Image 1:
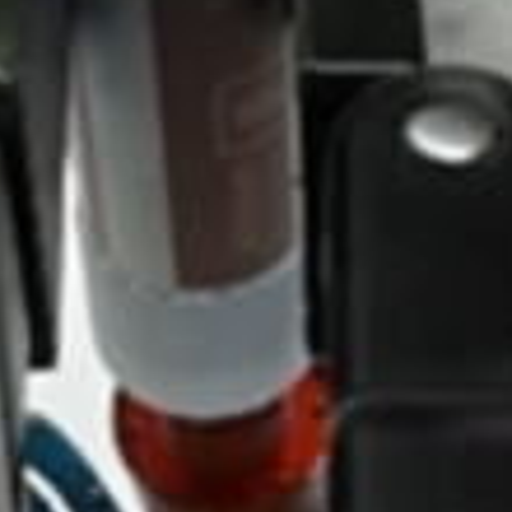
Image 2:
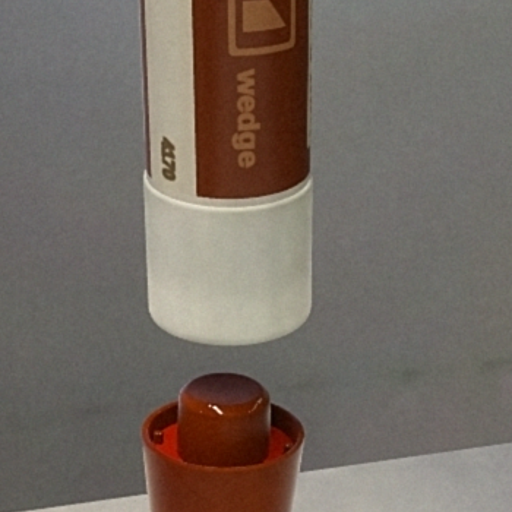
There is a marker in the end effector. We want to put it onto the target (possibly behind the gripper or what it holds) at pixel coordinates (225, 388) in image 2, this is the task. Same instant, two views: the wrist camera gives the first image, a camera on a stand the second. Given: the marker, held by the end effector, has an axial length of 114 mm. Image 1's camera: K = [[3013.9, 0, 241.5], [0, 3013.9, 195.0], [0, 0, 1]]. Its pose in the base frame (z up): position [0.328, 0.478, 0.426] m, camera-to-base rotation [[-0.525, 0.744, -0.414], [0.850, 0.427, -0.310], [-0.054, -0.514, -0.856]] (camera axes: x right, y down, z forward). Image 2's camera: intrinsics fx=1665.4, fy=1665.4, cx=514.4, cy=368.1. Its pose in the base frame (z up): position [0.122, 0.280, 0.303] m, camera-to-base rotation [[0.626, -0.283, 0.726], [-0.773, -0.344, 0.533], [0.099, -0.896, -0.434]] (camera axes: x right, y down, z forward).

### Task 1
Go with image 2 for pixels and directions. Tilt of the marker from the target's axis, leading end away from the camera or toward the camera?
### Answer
Away
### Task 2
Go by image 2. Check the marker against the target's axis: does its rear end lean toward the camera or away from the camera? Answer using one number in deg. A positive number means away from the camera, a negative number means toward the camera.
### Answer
-3
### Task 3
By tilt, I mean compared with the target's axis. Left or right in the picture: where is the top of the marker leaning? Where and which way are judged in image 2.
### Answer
Left
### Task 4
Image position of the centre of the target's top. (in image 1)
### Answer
[220, 378]
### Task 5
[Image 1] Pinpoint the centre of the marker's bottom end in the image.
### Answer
[207, 317]
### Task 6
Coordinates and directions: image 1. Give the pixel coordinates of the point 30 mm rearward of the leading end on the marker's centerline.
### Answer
[188, 83]
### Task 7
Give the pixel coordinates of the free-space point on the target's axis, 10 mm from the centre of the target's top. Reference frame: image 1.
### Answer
[212, 318]
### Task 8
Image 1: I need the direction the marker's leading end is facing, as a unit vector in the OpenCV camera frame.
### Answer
[0.04, 0.57, 0.82]
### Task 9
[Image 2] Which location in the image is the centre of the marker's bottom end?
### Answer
[230, 308]
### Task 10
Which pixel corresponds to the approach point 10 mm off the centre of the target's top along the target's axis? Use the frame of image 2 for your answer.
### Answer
[227, 310]
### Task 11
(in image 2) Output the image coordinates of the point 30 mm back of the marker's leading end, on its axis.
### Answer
[226, 54]
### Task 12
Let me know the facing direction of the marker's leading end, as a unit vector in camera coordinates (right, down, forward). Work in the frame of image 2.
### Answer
[-0.07, 0.87, 0.49]
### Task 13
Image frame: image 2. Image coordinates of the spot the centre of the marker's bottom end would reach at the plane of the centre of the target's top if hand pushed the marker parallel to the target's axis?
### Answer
[228, 388]
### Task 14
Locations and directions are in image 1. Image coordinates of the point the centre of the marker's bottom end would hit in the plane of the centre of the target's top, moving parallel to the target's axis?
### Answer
[215, 379]
